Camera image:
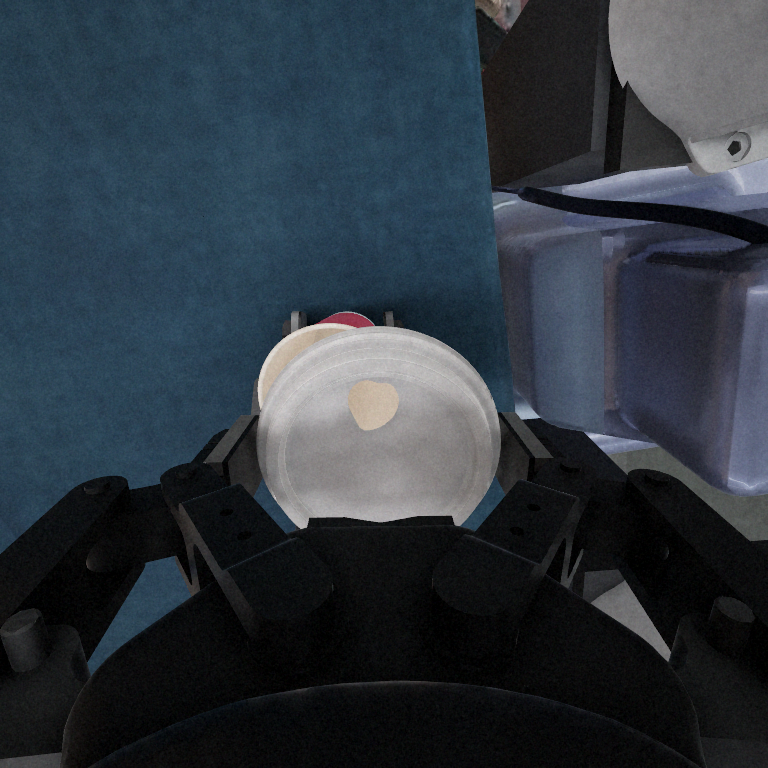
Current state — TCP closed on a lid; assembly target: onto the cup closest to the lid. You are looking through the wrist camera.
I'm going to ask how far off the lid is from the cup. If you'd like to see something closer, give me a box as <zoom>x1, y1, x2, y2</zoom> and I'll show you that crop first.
<zoom>180, 210, 580, 610</zoom>
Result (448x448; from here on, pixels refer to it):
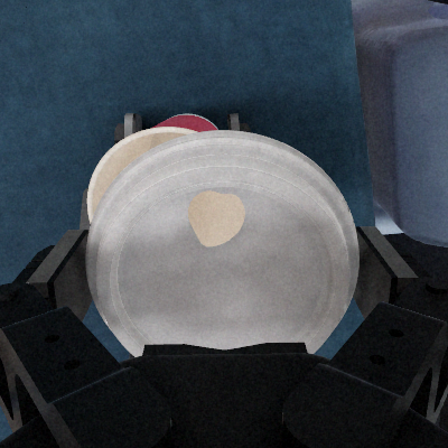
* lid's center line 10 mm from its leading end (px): [223, 279]
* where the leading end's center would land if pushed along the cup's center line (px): [224, 183]
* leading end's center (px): [223, 262]

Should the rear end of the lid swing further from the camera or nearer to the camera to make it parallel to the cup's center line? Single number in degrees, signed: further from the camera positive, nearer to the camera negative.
-0.2

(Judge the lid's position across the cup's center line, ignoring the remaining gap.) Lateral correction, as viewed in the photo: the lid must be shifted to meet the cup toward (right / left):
Left

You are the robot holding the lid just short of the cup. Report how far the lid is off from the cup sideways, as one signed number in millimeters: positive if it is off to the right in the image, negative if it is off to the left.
+22 mm
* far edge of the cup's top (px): [160, 283]
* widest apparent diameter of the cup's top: 169 px
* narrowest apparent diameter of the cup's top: 155 px
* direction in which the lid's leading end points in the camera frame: [-0.02, -0.34, 0.94]
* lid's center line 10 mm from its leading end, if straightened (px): [222, 279]
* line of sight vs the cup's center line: 22.7°
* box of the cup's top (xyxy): [86, 127, 254, 283]

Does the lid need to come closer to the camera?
No.

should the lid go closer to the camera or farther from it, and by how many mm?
farther from the camera, 17 mm
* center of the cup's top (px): [170, 210]
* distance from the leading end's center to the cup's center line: 28 mm
